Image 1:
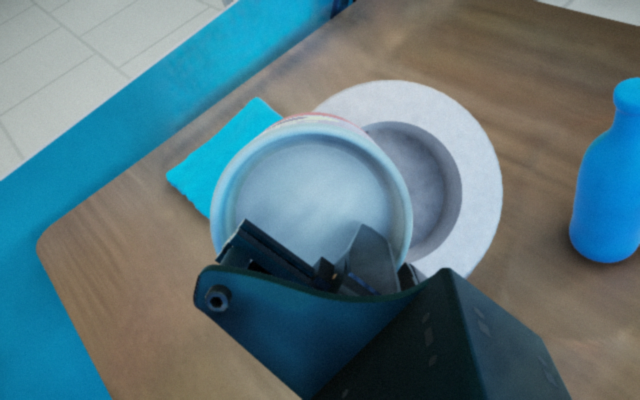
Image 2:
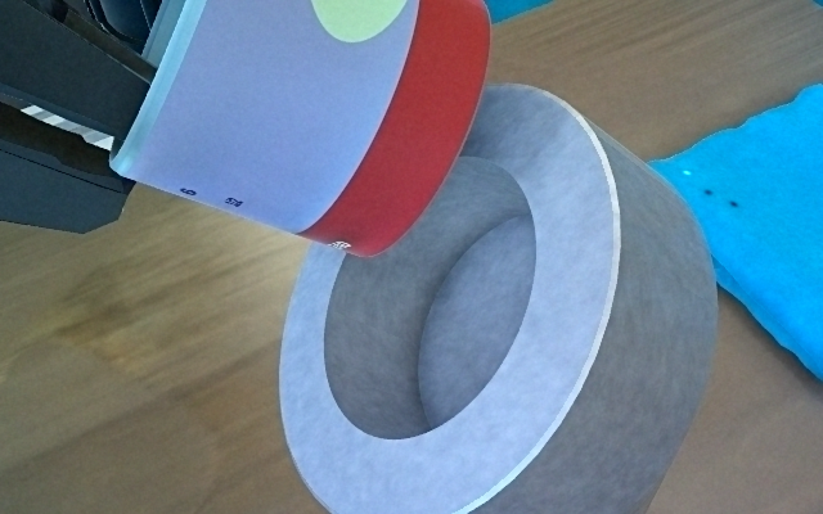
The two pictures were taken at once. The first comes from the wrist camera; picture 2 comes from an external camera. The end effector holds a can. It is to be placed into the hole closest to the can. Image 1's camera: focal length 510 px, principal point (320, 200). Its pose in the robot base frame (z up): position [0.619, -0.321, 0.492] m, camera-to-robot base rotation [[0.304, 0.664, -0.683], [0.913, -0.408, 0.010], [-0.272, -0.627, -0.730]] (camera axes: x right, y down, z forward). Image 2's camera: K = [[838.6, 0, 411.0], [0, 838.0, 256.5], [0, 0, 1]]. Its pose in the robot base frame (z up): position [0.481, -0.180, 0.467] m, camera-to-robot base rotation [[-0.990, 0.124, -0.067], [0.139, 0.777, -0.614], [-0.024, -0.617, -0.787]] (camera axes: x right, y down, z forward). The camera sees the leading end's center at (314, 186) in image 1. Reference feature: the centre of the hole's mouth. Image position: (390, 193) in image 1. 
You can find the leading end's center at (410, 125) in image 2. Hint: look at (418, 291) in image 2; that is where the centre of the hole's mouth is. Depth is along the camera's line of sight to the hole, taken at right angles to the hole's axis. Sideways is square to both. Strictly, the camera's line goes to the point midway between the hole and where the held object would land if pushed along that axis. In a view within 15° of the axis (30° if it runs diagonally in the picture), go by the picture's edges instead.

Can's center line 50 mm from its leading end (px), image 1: (311, 221)
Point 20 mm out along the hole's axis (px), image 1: (398, 194)
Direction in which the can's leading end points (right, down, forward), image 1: [0.01, -0.26, 0.97]
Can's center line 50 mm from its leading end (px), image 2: (197, 27)
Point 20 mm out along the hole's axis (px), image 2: (350, 260)
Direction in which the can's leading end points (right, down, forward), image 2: [0.85, 0.33, 0.41]
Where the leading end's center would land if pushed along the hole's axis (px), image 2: (450, 150)
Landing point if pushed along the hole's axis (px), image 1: (313, 186)
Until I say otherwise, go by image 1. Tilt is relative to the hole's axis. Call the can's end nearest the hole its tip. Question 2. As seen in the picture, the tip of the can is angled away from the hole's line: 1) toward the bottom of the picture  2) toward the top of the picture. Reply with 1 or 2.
2
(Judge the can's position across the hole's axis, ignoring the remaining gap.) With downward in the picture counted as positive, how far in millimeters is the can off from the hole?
-3 mm
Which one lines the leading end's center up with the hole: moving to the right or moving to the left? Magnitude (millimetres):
Right, 35 mm
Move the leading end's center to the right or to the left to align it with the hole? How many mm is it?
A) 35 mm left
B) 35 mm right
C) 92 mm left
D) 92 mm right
B
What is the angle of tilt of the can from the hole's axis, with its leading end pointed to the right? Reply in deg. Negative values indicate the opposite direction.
+1
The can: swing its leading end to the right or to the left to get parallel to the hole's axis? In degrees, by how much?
Left, 1°
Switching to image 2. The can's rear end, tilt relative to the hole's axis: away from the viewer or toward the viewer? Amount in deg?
Away, 13°
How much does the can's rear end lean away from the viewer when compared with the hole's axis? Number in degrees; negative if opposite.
+13
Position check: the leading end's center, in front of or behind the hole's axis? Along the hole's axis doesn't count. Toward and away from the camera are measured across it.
Behind
